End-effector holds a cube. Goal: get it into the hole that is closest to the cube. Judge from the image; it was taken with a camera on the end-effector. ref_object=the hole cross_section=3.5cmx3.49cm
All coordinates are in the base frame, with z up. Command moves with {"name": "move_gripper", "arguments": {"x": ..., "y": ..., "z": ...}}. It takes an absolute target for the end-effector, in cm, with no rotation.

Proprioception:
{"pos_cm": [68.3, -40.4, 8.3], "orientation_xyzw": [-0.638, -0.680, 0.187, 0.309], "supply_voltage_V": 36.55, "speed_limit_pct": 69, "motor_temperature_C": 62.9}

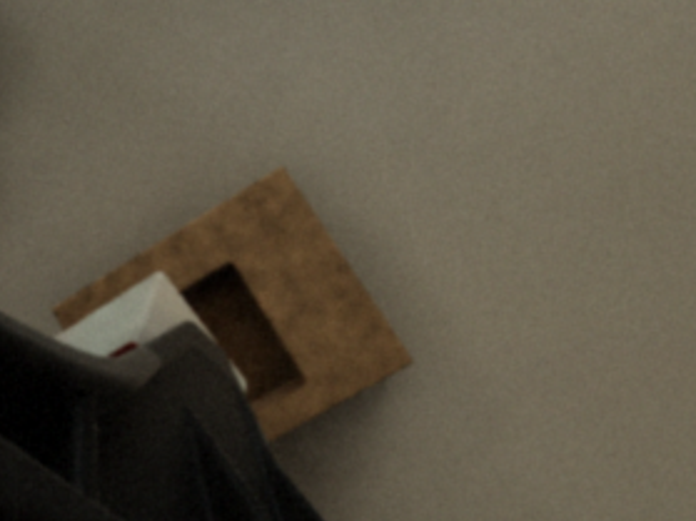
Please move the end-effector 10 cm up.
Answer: {"name": "move_gripper", "arguments": {"x": 68.3, "y": -40.4, "z": 18.3}}
